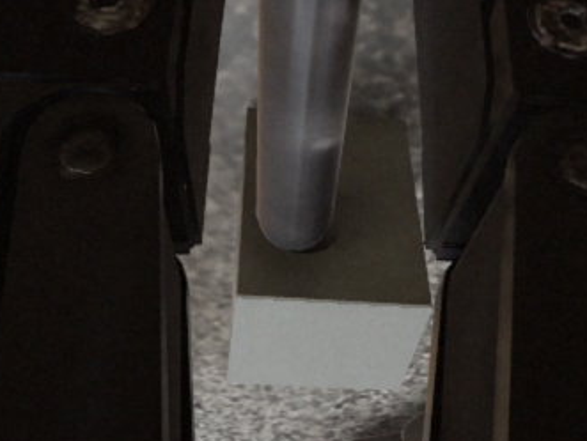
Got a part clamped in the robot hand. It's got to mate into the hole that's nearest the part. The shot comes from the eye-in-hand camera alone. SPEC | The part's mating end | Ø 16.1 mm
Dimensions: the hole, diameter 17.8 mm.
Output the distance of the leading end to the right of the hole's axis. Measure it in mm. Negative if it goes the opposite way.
-1.7

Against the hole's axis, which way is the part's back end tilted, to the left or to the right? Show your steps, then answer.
Leading end at [294, 223]
50 mm back along its center line: [307, 38]
If it were straight, that would be at [326, 36]
The difference has a component of 18.6 px to the left
At about 6.01 px/mm, that's 18.6 / 6.01 = 3.1 mm
Its back end leans asin(3.1 / 50) = 4° that way, so its leading end points to the right
Answer: left

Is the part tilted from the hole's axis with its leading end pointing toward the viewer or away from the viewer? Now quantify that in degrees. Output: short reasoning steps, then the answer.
Leading end at [294, 223]
50 mm back along its center line: [307, 38]
If it were straight, that would be at [326, 36]
The difference has a component of 4.4 px toward the viewer
At about 3.68 px/mm, that's 4.4 / 3.68 = 1.2 mm
Its back end leans asin(1.2 / 50) = 1° that way, so its leading end points away from the viewer
Answer: away, 1°

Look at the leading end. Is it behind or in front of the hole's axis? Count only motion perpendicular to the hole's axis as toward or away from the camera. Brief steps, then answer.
Leading end at [294, 223], hole at [302, 220]
Gap along the axis ≈ 6.5 mm
Pushed straight in, it lands at [290, 242]
Its miss has a component of 23.9 px toward the viewer
Scale that way ≈ 3.63 px/mm
Offset = 23.9 / 3.63 = 6.6 mm
Answer: in front

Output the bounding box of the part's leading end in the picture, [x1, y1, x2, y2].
[259, 196, 328, 252]

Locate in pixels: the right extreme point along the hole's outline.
[343, 227]

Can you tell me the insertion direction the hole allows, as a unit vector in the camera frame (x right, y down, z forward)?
[-0.13, 0.72, 0.68]

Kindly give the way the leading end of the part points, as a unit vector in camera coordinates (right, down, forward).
[-0.06, 0.71, 0.70]
